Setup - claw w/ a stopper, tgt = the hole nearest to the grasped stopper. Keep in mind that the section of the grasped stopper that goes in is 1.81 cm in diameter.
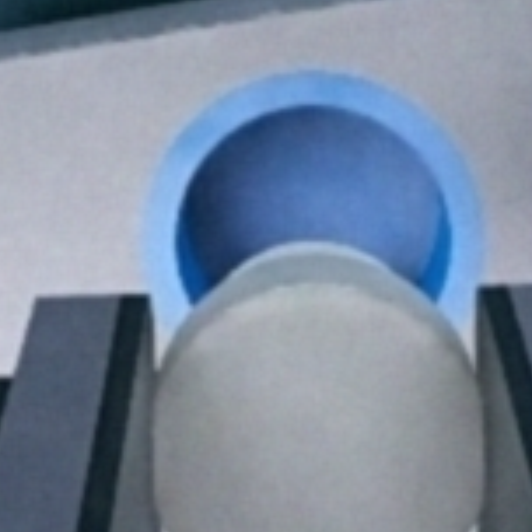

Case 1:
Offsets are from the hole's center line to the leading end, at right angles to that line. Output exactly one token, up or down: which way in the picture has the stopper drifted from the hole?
down
